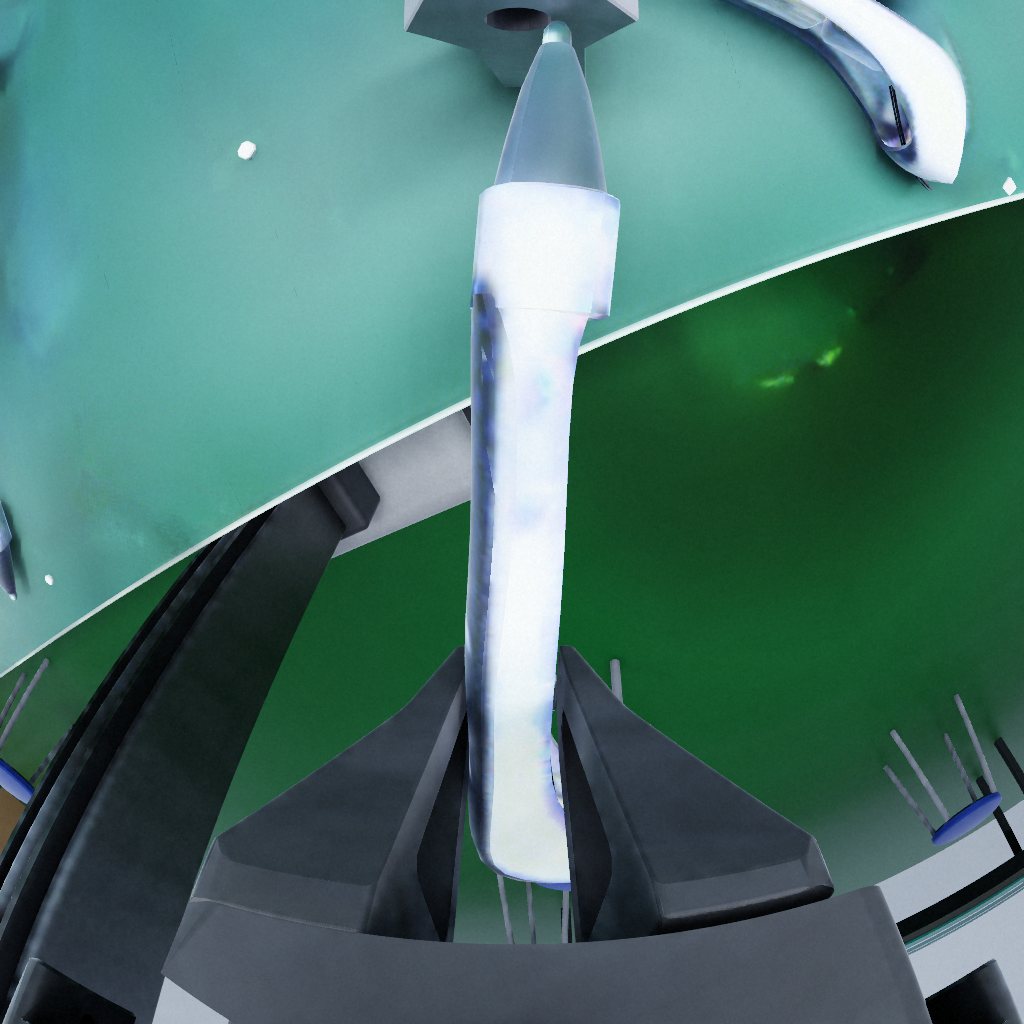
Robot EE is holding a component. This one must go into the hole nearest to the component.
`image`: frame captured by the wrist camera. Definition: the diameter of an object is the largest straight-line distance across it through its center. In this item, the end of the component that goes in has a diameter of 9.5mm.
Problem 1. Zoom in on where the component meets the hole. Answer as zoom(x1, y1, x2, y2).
zoom(430, 0, 660, 230)
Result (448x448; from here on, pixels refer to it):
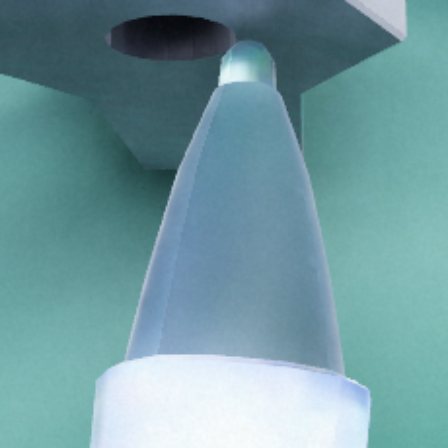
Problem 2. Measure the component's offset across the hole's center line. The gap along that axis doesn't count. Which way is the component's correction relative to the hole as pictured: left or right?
Left
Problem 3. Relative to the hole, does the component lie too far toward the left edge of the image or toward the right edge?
It lies too far toward the right edge.
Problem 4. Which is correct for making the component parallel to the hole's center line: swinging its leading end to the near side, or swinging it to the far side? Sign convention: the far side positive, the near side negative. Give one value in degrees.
-10
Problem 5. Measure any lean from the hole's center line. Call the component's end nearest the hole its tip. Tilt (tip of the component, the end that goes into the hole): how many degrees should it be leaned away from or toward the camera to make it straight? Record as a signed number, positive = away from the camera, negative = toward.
-10°
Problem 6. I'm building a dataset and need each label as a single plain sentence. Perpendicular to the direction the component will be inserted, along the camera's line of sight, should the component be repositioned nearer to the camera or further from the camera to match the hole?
It should be repositioned further from the camera.
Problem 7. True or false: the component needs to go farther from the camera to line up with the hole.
True
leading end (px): (248, 46)
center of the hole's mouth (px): (171, 38)
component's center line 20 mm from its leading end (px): (247, 242)
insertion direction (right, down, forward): [0.00, -0.87, -0.49]
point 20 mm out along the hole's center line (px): (170, 235)
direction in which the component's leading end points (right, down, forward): [0.02, -0.94, -0.34]
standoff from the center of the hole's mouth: 3 mm
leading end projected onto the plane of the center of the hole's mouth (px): (248, 22)
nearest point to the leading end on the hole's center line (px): (170, 62)
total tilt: 10 degrees
